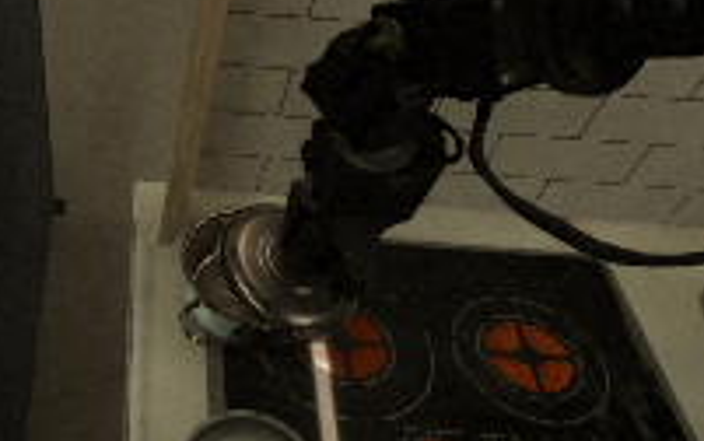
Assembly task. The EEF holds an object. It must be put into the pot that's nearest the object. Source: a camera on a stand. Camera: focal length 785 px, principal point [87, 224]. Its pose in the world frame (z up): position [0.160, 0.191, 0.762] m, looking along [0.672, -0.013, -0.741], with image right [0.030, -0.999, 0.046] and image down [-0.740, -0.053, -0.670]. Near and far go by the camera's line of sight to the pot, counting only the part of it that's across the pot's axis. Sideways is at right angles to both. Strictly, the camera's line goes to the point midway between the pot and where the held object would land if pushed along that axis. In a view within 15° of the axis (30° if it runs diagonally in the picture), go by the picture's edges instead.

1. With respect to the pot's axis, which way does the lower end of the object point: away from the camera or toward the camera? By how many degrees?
Away, 2°
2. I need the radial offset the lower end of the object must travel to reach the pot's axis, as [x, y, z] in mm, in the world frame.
[16.4, 9.9, 0.0]
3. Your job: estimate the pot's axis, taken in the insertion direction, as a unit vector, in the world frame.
[0.00, 0.00, -1.00]
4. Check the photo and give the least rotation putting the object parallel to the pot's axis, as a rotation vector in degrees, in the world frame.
[-12, 7, 0]
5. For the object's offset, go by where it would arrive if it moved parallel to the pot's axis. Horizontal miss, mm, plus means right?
15.3 mm
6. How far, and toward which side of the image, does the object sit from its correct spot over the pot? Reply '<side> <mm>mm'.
right 15.3mm
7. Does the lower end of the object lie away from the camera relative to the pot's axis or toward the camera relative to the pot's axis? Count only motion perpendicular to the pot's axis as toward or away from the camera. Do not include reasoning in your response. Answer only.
Toward
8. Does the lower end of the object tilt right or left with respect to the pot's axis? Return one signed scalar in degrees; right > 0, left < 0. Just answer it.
-14
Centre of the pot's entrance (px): [262, 264]
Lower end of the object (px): [288, 268]
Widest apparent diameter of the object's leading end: 160 px
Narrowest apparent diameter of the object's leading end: 115 px
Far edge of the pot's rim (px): [280, 214]
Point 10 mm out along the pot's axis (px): [265, 254]
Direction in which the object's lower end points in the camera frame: [-0.25, 0.55, 0.79]
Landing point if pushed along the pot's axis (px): [282, 286]
